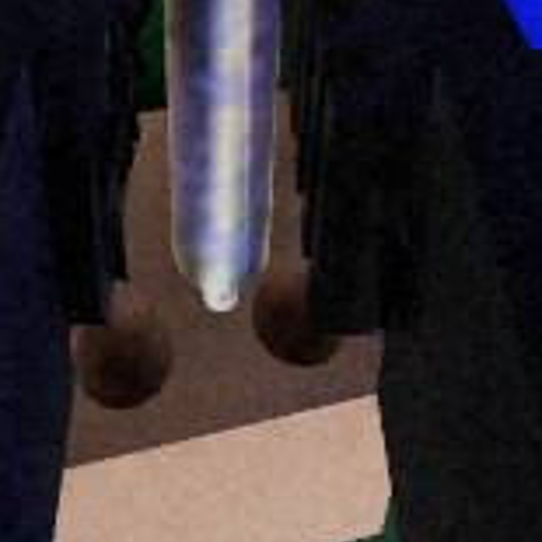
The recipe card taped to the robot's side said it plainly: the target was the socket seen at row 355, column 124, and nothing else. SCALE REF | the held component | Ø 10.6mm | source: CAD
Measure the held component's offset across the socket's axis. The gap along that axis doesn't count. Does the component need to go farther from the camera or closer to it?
Farther from the camera, by 2.3 mm.

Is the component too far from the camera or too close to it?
Too close to the camera, by 2.3 mm.

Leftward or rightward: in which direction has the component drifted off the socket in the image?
Rightward
